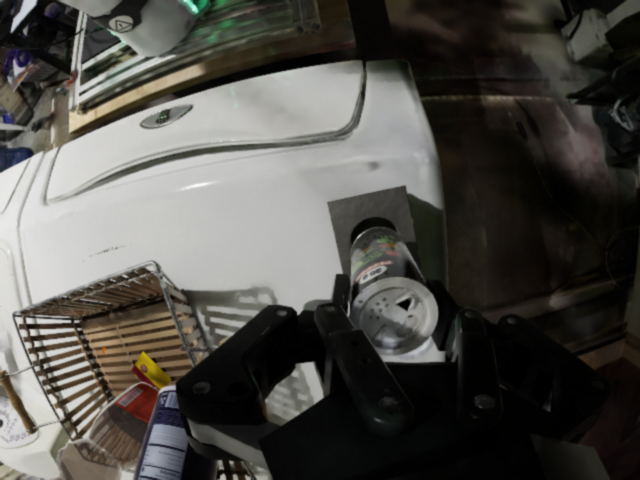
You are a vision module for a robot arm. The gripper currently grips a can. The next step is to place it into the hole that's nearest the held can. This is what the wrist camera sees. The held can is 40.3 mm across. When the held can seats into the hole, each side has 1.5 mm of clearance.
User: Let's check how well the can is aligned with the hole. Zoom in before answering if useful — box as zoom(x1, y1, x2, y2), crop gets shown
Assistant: zoom(270, 150, 460, 340)
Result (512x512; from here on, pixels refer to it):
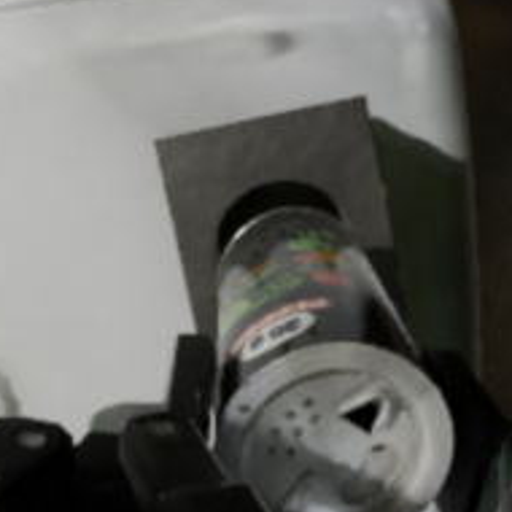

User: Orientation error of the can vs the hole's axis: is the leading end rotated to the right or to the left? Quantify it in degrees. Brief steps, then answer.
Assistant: Leading end at [293, 281]
50 mm back along its center line: [312, 356]
If it were straight, that would be at [305, 322]
The difference has a component of 8.6 px to the right
At about 4.8 px/mm, that's 8.6 / 4.8 = 1.8 mm
Its tail end leans asin(1.8 / 50) = 2° that way, so its leading end points to the left
Answer: left, 2°

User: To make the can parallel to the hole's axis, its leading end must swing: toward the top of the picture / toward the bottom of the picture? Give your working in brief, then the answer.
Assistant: Leading end at [293, 281]
50 mm back along its center line: [312, 356]
If it were straight, that would be at [305, 322]
The difference has a component of 34.9 px toward the bottom of the picture
At about 4.7 px/mm, that's 34.9 / 4.7 = 7.4 mm
Its tail end leans asin(7.4 / 50) = 9° that way, so its leading end points toward the top of the picture
Answer: down

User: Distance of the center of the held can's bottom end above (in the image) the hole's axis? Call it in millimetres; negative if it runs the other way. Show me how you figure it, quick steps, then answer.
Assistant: Leading end at [293, 281], hole at [285, 253]
Gap along the axis ≈ 30.9 mm
Pushed straight in, it lands at [288, 263]
Its miss has a component of 10.5 px toward the bottom of the picture
Scale that way ≈ 3.32 px/mm
Offset = 10.5 / 3.32 = 3.2 mm
Answer: -3.2
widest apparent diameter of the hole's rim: 144 px
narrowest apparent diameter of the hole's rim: 142 px
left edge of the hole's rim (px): [213, 251]
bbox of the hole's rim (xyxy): [213, 180, 356, 323]
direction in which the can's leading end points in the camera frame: [0.10, -0.27, 0.96]
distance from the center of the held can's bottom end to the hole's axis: 3.3 mm
